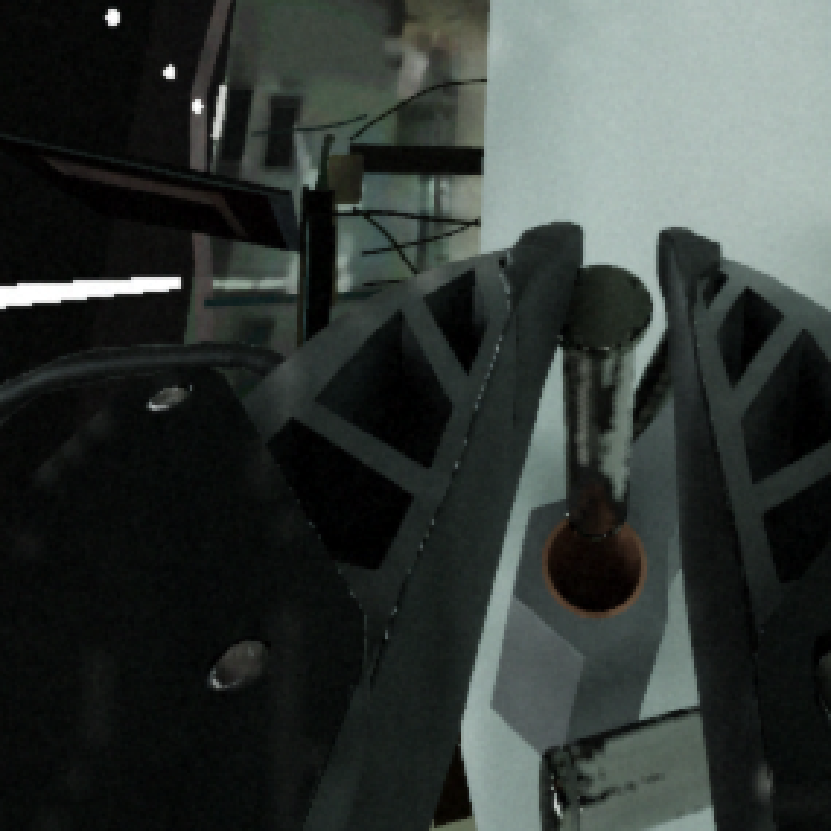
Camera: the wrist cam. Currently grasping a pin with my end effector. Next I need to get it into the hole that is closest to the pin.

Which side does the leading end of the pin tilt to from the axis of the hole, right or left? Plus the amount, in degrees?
Right, 7°

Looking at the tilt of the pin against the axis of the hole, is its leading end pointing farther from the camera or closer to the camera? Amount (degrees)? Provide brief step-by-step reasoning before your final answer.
Leading end at [597, 510]
50 mm back along its center line: [599, 339]
If it were straight, that would be at [646, 298]
The difference has a component of 44.3 px closer to the camera
At about 4.13 px/mm, that's 44.3 / 4.13 = 10.7 mm
Its tail end leans asin(10.7 / 50) = 12° that way, so its leading end points farther from the camera
=> Farther, 12°

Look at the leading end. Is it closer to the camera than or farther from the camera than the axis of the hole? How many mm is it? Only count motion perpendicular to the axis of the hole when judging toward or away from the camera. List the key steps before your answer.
Leading end at [597, 510], hole at [595, 560]
Gap along the axis ≈ 4.0 mm
Pushed straight in, it lands at [593, 525]
Its miss has a component of 34.1 px farther from the camera
Scale that way ≈ 5.17 px/mm
Offset = 34.1 / 5.17 = 6.6 mm
=> Farther, 6.6 mm

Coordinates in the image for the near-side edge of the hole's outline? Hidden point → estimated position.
[583, 610]

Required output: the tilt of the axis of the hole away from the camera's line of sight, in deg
36°
